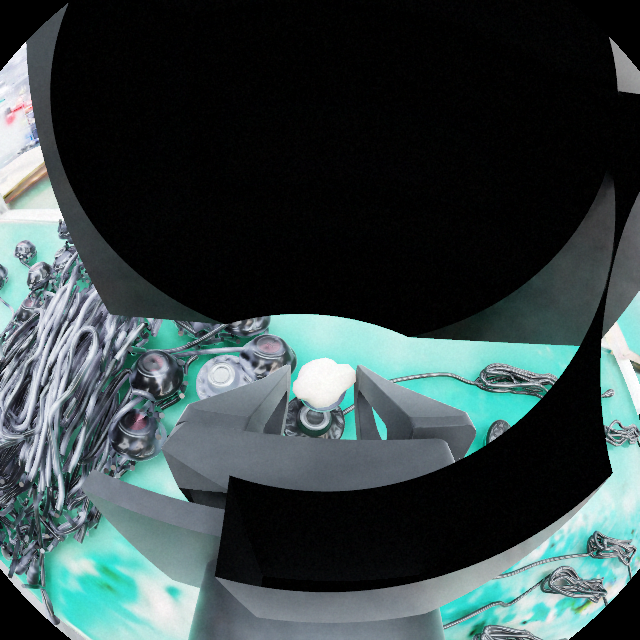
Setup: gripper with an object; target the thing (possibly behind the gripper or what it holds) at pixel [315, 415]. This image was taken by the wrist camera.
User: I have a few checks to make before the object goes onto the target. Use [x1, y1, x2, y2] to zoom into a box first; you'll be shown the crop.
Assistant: [260, 340, 380, 460]
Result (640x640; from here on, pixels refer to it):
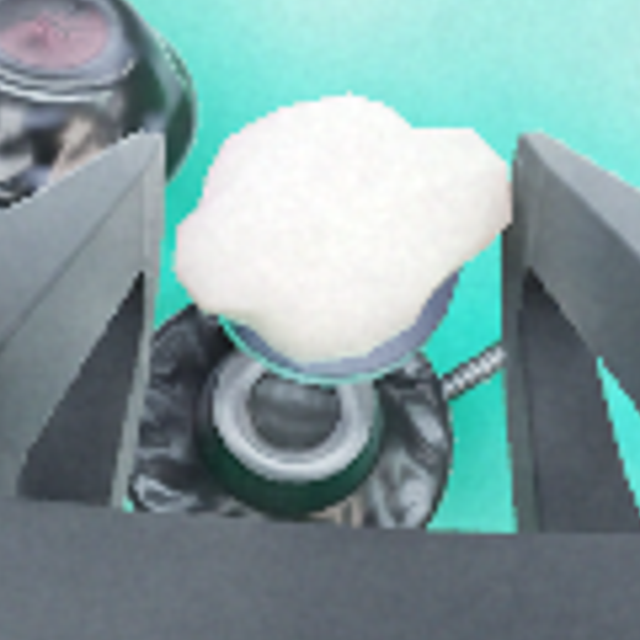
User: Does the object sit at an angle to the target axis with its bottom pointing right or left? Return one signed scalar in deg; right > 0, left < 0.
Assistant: 1
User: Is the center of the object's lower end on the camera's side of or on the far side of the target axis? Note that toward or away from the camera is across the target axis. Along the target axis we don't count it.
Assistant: far side
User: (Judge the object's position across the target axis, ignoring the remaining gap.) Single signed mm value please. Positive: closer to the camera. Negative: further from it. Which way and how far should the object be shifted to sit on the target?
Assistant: 7
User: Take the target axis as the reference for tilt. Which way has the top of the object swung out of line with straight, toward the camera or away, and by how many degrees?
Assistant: Toward the camera, 14°
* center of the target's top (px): (294, 404)
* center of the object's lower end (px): (331, 259)
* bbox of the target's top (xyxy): [211, 328, 375, 483]
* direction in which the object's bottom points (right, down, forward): [-0.02, 0.41, 0.91]
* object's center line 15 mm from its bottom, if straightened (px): (350, 194)
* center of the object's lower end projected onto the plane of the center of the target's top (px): (304, 351)
